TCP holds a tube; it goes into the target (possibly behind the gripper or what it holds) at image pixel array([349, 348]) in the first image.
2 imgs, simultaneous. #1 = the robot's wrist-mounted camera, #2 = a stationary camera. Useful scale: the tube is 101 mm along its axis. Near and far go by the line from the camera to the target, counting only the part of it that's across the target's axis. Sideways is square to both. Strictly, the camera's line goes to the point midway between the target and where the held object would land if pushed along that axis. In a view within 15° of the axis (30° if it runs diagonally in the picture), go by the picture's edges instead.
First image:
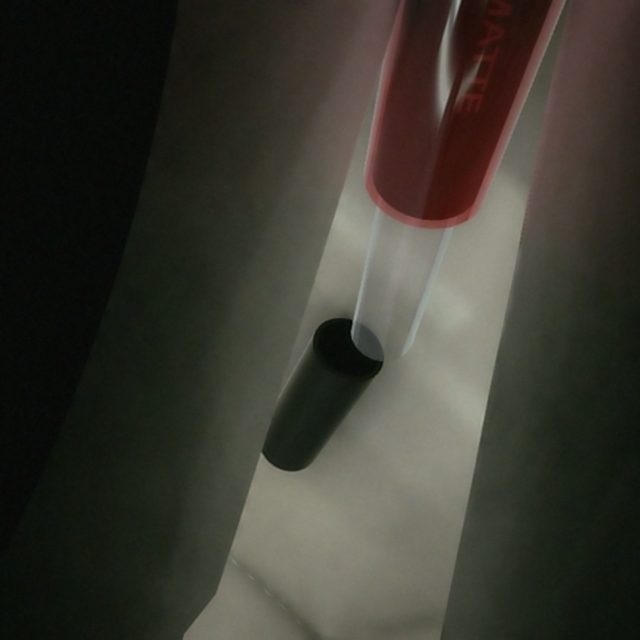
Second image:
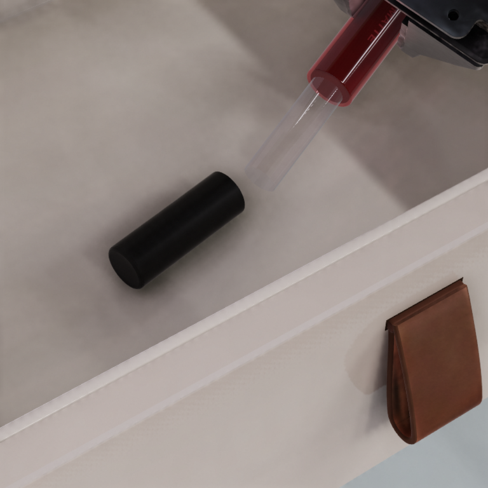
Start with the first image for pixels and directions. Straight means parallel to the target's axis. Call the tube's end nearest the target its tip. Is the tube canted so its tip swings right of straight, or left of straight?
Right
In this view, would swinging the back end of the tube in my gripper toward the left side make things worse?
Yes
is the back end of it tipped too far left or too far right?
left
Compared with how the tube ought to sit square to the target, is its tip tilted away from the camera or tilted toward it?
Away from the camera
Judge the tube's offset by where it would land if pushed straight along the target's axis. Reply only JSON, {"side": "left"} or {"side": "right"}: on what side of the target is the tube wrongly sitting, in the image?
{"side": "right"}
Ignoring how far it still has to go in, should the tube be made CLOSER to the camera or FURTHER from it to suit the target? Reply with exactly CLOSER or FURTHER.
FURTHER
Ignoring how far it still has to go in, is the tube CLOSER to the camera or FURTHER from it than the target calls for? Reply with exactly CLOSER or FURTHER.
CLOSER
